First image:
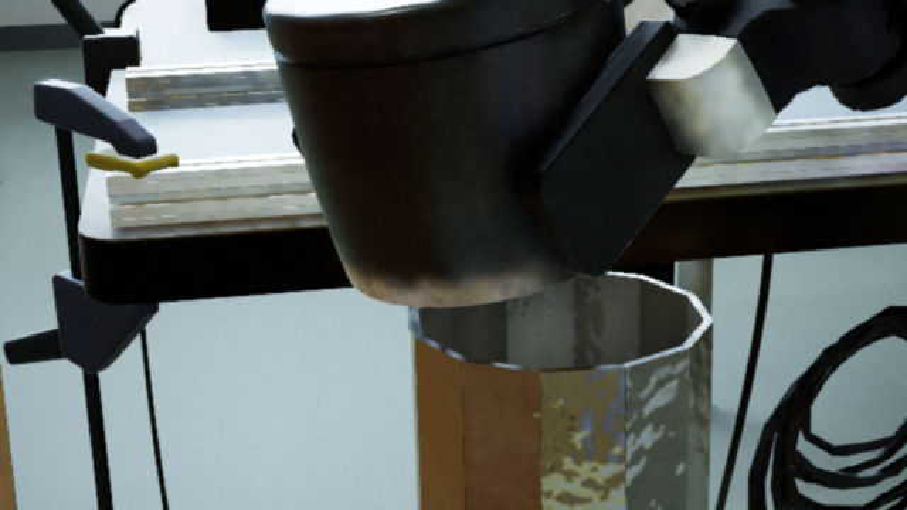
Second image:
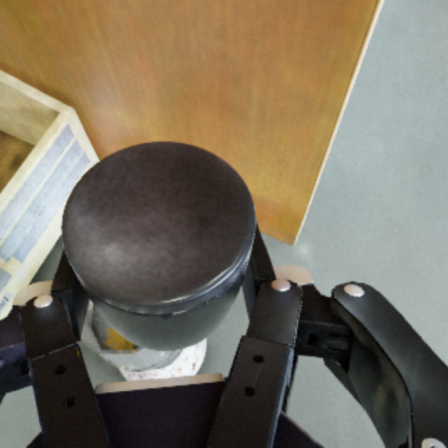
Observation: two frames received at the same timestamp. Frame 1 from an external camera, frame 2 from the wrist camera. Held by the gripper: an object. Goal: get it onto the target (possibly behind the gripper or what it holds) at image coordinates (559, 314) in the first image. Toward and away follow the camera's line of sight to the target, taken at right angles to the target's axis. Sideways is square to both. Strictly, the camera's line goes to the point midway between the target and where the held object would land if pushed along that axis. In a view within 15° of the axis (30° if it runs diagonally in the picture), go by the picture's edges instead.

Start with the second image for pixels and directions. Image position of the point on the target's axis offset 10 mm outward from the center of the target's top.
[116, 282]
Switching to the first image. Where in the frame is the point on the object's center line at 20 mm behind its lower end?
[470, 140]
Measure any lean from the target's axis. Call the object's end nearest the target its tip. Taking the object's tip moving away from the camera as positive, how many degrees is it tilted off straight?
4°
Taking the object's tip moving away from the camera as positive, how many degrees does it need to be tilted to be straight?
-4°
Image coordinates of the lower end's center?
[491, 247]
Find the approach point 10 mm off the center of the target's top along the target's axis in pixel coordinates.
[559, 256]
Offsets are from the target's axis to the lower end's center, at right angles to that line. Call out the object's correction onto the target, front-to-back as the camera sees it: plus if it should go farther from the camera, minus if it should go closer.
-15.5 mm
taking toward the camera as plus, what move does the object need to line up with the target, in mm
+15.5 mm
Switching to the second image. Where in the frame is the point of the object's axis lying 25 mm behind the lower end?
[163, 251]
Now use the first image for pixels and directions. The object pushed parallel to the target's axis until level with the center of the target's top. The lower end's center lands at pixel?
[492, 283]
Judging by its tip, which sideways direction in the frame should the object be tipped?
Left
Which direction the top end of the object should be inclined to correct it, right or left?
It should be inclined to the right.
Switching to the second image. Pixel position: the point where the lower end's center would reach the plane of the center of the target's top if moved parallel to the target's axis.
[169, 288]
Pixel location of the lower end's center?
[167, 284]
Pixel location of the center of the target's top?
[121, 288]
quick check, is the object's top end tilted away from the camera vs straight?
yes
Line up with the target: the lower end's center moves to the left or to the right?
Left
